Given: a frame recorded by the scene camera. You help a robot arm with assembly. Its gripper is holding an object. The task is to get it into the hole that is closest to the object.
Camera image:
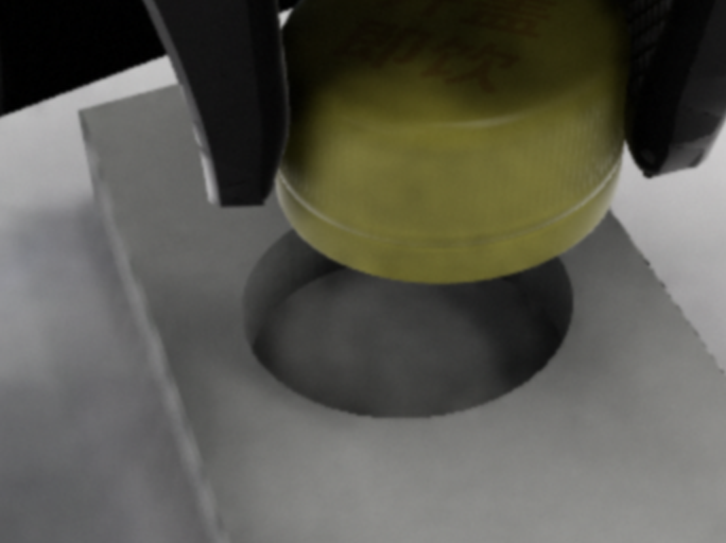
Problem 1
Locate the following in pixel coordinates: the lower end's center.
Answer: [442, 174]
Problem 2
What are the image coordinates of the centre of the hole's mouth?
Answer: [402, 299]
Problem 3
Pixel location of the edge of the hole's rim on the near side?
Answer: [401, 418]
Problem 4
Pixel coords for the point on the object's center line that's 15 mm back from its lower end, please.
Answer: [446, 41]
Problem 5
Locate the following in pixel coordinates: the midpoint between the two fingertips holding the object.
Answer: [442, 123]
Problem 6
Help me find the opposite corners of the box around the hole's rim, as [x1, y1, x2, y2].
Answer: [241, 195, 571, 418]
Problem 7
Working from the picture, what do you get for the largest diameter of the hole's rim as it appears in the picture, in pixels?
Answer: 331 px
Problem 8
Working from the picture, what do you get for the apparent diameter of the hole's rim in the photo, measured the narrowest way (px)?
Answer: 223 px
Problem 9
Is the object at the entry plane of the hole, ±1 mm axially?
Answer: No
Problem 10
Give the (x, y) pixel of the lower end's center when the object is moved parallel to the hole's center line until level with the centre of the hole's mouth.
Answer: [440, 329]
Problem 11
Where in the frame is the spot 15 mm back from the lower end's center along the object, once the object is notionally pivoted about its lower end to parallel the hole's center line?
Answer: [444, 43]
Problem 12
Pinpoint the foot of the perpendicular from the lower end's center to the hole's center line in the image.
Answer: [400, 145]
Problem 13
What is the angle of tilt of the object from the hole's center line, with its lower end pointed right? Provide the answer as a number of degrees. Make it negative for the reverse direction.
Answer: -1
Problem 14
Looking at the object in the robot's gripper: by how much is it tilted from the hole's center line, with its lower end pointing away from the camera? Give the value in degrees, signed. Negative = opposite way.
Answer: -1
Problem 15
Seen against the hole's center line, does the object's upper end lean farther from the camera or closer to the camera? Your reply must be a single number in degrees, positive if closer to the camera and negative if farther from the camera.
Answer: -1
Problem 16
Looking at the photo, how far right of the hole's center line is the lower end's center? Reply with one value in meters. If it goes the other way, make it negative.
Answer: +0.0039
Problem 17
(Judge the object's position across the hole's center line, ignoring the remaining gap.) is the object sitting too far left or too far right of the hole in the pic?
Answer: too far right
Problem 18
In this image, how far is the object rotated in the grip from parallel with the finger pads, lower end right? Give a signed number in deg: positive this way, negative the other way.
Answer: +1
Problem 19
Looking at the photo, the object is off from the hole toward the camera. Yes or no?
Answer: Yes
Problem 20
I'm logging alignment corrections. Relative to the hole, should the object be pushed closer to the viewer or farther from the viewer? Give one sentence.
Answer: It should be pushed farther from the viewer.
